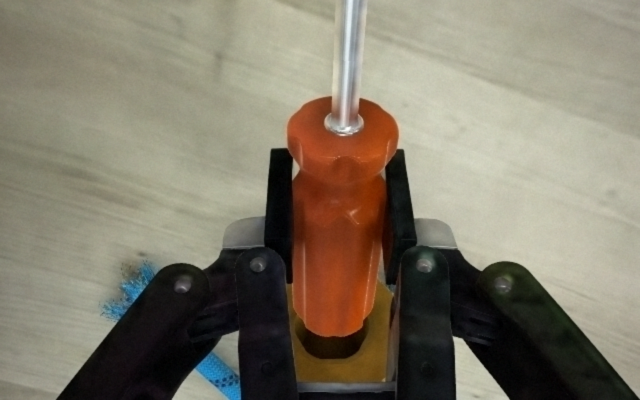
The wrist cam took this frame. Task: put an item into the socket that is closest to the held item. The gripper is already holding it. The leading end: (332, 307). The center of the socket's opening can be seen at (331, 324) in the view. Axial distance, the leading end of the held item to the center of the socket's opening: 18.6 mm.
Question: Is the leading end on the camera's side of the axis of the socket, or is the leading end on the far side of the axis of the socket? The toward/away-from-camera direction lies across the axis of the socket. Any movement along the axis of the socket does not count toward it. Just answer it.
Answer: camera's side
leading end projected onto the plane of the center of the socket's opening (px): (331, 330)
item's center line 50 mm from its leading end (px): (338, 215)
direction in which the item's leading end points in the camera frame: [-0.02, 0.72, 0.70]

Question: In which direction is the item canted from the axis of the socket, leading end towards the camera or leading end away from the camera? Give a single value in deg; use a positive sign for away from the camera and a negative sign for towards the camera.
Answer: -4

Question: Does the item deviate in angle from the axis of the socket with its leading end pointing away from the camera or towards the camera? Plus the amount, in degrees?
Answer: towards, 4 degrees
